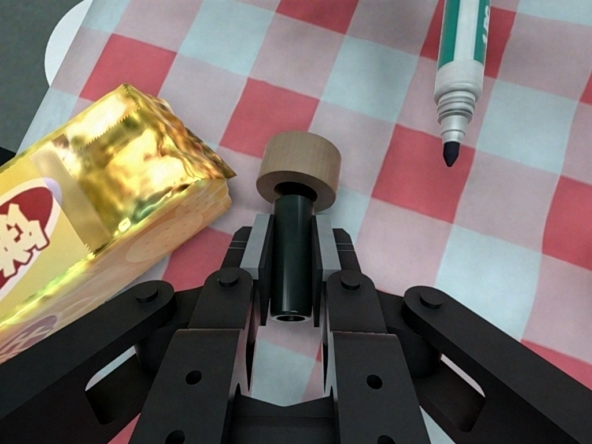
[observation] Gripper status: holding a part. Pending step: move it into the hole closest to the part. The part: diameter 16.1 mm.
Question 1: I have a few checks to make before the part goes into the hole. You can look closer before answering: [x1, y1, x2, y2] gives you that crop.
[180, 150, 390, 360]
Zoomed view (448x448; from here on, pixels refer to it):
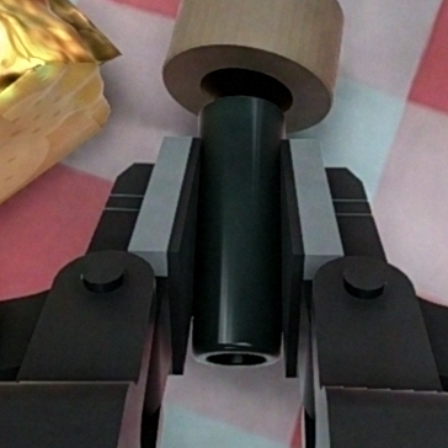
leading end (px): [241, 118]
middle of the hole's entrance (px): [246, 94]
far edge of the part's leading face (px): [237, 139]
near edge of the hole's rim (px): [251, 69]
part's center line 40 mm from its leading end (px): [236, 335]
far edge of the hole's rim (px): [241, 115]
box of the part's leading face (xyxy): [198, 94, 285, 139]
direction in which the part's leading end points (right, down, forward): [0.02, -0.88, 0.48]
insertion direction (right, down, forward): [0.18, -0.89, 0.41]
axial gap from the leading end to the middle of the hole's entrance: 5 mm
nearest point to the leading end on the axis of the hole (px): [241, 117]
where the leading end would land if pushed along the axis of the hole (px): [246, 94]
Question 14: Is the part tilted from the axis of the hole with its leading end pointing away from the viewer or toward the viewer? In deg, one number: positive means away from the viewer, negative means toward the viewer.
5
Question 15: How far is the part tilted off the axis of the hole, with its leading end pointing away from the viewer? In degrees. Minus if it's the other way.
5
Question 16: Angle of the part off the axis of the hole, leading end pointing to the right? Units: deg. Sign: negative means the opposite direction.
-9
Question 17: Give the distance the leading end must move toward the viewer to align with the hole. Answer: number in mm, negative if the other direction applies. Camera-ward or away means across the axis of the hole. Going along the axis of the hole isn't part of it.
0
